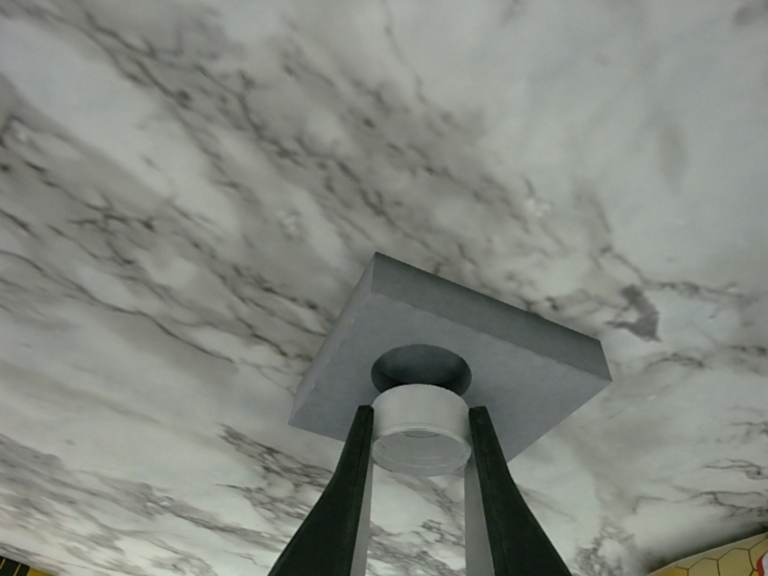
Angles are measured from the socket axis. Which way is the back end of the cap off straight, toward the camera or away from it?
Away from the camera, by 3.8°.
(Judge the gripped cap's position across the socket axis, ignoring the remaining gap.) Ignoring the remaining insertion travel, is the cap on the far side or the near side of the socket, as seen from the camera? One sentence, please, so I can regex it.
It is on the far side.
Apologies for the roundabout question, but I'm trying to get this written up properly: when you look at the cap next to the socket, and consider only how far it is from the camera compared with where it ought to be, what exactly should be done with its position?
Move it closer to the camera
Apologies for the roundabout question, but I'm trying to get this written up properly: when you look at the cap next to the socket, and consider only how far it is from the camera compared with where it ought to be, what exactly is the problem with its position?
It's too far from the camera
